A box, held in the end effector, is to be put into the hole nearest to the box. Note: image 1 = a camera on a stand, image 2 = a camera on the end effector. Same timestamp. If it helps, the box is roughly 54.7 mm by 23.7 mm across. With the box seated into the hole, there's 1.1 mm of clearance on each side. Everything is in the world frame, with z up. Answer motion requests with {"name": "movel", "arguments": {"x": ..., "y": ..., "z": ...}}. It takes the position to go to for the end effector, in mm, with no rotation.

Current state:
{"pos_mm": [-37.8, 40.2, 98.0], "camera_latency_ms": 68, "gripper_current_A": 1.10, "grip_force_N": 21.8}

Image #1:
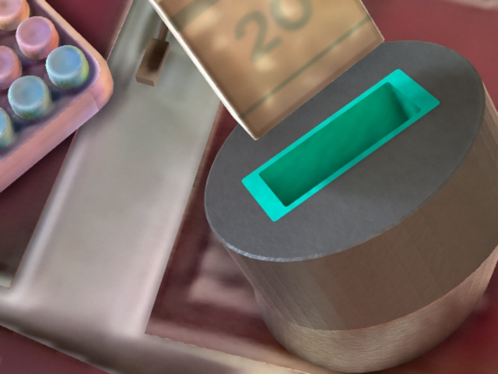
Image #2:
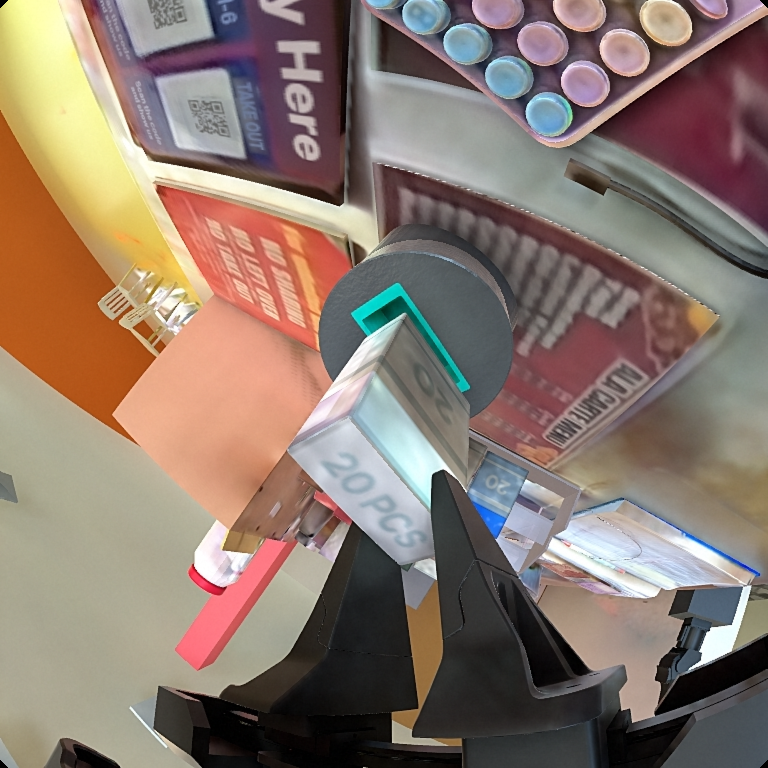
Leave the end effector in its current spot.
{"name": "movel", "arguments": {"x": -37.8, "y": 40.2, "z": 98.0}}
